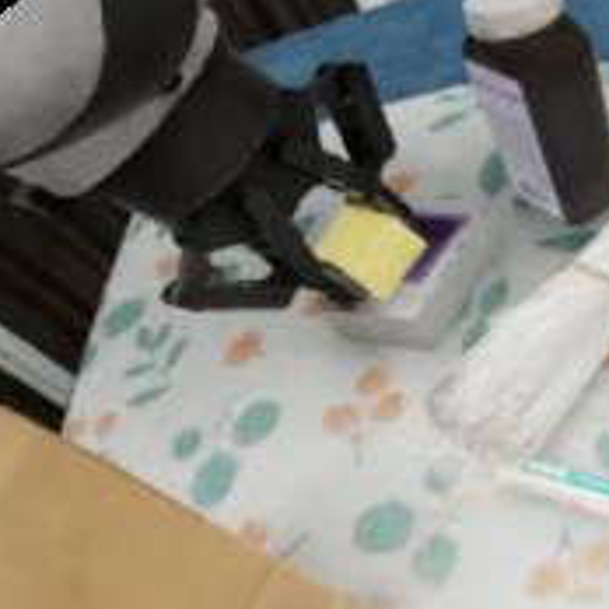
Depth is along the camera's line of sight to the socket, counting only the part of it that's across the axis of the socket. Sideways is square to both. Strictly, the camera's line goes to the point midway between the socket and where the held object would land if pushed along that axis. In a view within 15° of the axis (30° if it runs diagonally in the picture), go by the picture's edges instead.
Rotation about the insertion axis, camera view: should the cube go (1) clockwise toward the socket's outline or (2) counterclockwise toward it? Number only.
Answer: 2
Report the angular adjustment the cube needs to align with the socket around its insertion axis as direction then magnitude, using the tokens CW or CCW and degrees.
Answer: CCW 10.0
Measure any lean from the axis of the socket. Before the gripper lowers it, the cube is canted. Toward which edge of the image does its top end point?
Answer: Left
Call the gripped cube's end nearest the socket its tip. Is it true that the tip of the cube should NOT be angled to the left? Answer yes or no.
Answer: no
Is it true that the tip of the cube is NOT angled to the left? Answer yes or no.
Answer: yes
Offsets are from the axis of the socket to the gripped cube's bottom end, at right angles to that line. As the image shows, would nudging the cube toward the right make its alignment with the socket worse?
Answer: No
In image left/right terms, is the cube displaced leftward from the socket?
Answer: Yes
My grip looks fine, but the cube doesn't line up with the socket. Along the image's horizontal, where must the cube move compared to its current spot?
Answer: To the right of it.
